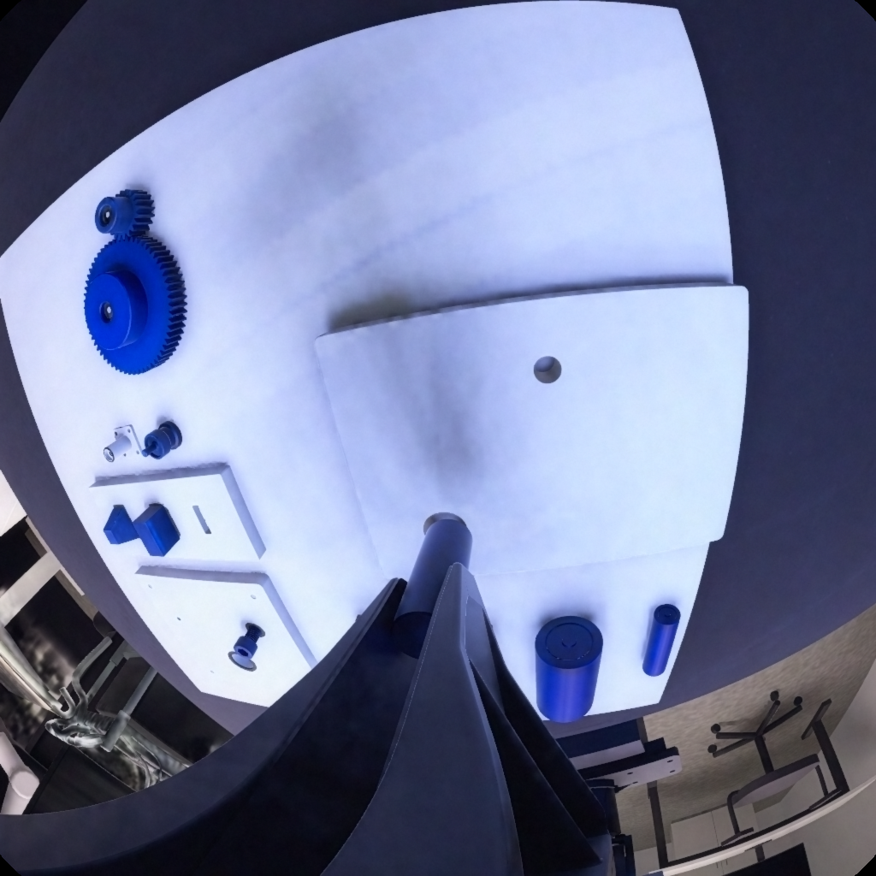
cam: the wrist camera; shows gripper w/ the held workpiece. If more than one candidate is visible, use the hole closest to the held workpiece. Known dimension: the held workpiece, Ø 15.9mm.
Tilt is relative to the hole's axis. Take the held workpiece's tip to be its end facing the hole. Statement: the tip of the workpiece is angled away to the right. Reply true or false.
true
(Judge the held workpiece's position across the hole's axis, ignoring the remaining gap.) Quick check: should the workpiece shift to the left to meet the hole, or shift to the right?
It should shift to the left.
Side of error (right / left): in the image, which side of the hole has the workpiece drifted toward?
Right
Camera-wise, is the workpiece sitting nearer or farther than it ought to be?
nearer
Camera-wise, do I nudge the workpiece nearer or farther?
farther
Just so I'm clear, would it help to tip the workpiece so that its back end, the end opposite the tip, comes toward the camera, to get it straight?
No
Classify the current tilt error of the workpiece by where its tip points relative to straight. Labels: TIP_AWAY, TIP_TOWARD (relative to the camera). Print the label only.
TIP_AWAY
